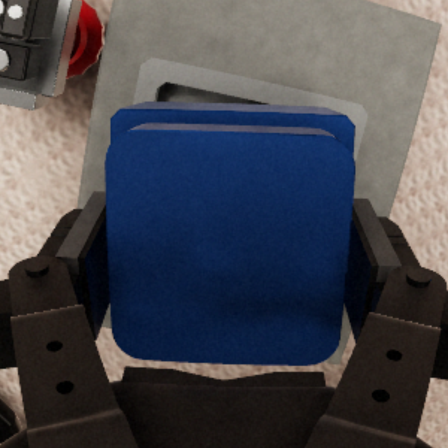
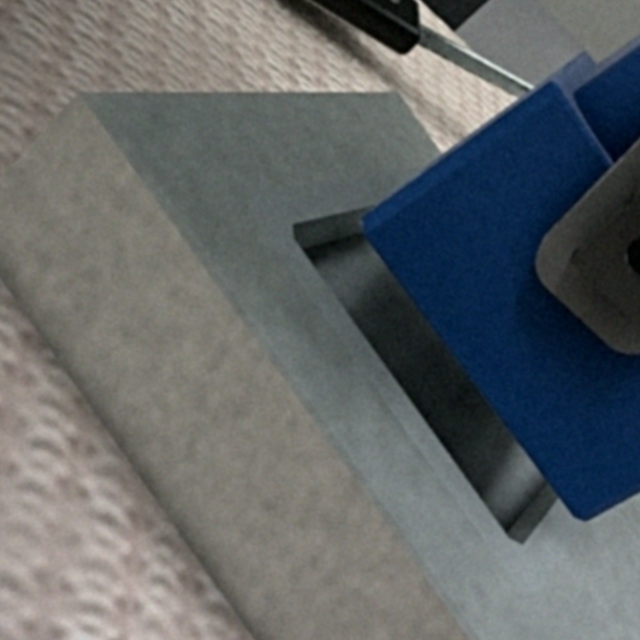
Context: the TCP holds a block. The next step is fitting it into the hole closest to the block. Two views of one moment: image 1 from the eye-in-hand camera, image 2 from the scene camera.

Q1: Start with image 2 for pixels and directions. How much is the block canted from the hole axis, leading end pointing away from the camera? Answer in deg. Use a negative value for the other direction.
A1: -5
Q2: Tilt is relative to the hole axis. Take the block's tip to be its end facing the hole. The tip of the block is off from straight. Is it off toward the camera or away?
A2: toward
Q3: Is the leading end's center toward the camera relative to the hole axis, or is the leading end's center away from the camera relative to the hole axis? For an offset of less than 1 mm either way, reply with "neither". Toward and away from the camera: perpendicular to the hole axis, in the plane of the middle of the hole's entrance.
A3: neither
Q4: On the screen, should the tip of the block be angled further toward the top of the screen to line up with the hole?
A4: No
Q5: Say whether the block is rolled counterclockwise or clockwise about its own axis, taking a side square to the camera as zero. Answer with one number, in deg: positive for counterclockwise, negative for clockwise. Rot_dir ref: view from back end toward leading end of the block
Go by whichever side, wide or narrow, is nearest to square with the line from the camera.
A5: 10
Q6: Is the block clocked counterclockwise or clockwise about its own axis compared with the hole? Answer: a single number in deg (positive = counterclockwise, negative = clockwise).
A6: 11
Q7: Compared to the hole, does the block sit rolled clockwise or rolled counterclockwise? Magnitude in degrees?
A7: Counterclockwise, 11°
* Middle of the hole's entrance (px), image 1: [232, 195]
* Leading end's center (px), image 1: [232, 201]
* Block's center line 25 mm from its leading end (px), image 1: [230, 223]
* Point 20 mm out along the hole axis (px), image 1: [235, 215]
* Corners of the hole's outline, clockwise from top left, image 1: [158, 80], [346, 122], [298, 296], [125, 265]
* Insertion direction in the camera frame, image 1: [-0.07, -0.27, 0.96]
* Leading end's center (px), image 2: [500, 323]
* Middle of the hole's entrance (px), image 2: [469, 344]
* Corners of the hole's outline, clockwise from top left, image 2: [284, 225], [433, 191], [608, 433], [518, 551]
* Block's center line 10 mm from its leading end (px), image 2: [545, 294]
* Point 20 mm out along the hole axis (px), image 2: [552, 283]
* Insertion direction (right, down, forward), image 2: [-0.74, 0.54, 0.40]
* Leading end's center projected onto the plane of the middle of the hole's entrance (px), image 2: [471, 344]
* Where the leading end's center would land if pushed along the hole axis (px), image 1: [231, 194]
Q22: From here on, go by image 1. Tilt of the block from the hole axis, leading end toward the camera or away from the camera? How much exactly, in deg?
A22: Away, 5°
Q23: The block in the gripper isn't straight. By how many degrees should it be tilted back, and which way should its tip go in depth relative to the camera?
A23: 5°, tip toward the camera
